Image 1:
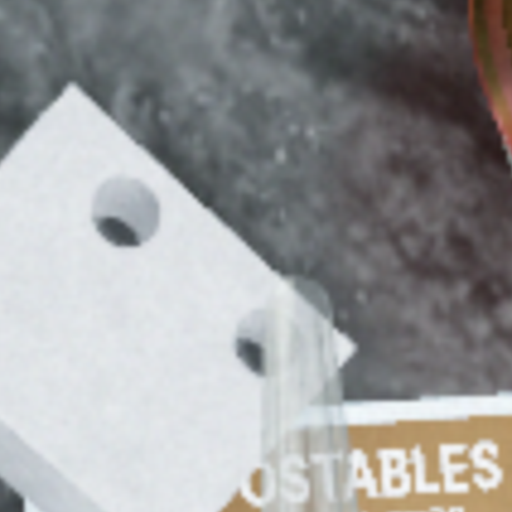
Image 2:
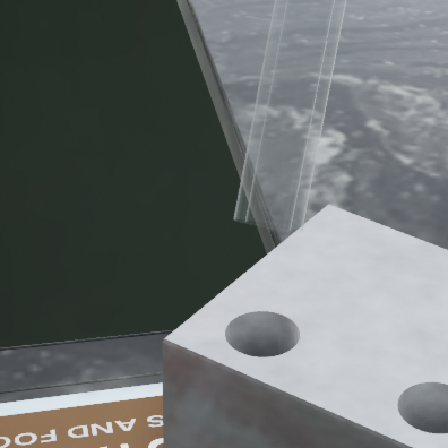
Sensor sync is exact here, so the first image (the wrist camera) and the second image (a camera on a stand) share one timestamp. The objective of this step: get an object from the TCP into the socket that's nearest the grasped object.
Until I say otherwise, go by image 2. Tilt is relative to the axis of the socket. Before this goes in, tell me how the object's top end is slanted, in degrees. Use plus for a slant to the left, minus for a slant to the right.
-8°
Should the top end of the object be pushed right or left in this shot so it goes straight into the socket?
Left.
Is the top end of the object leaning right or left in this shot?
Right.
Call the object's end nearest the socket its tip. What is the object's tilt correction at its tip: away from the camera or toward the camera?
The tip needs 29° away from the camera.
